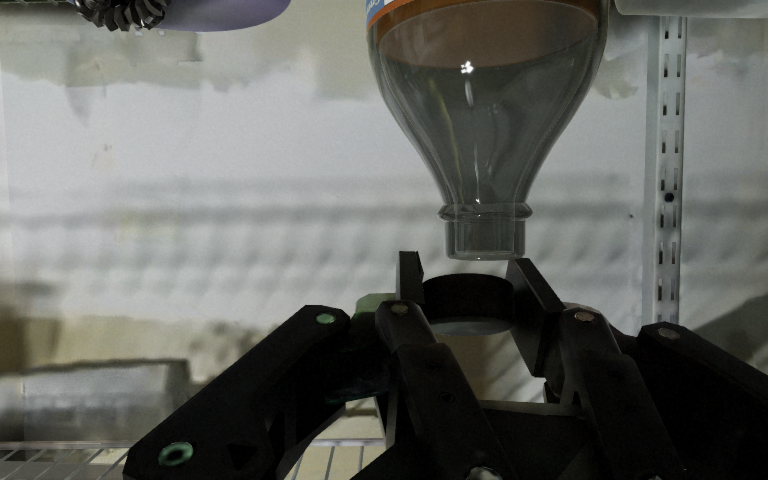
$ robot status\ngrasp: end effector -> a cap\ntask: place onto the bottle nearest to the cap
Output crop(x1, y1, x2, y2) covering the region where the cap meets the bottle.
crop(380, 190, 560, 370)
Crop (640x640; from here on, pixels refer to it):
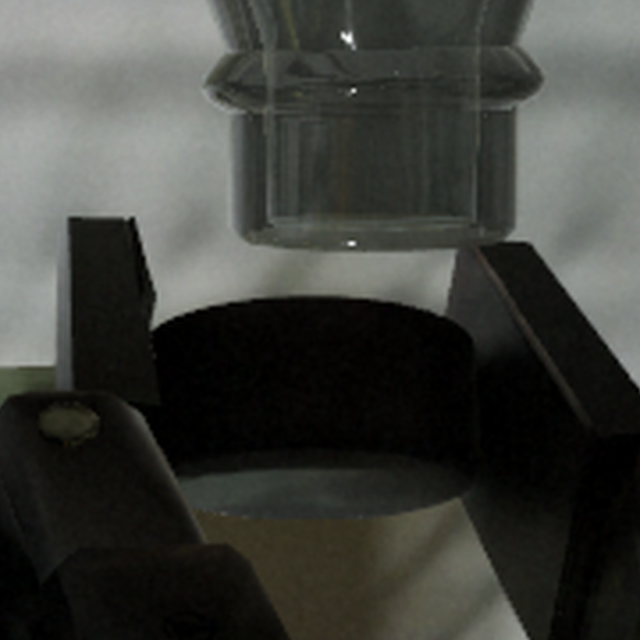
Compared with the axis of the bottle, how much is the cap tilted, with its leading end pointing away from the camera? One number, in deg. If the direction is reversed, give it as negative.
27
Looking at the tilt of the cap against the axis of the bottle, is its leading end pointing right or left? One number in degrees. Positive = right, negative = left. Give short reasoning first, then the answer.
Leading end at x=304, y=349
10 mm back along its center line: x=307, y=456
If it were straight, that would be at x=304, y=457
The difference has a component of 4.1 px right
At about 11.22 px/mm, that's 4.1 / 11.22 = 0.4 mm
Its tail end leans asin(0.4 / 10) = 2° that way, so its leading end points left
So: -2
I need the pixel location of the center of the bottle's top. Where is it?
x=369, y=238
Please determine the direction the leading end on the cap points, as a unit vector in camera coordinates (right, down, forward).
[0.04, -0.92, 0.39]
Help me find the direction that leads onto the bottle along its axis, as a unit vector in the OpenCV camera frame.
[-0.01, -1.00, -0.07]
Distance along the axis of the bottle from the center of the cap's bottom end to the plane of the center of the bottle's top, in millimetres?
10.7 mm
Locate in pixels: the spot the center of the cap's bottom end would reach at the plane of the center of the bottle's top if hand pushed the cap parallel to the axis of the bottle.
x=304, y=232
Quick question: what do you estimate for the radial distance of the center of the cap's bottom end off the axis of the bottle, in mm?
7.8
